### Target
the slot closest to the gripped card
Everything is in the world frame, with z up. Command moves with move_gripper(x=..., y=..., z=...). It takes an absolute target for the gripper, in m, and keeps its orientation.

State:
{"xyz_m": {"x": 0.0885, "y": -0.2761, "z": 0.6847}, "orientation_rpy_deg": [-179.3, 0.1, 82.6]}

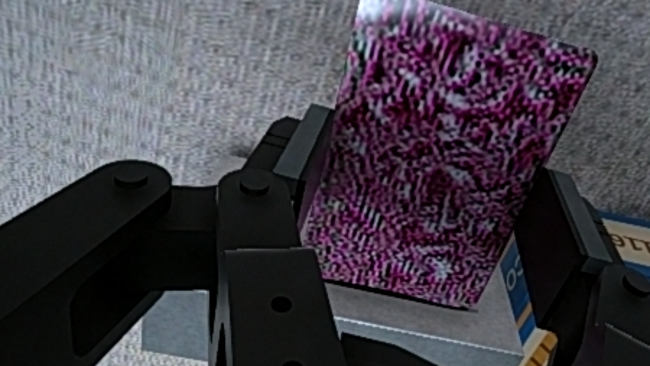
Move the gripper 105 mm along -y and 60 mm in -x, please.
move_gripper(x=0.0285, y=-0.3811, z=0.6847)
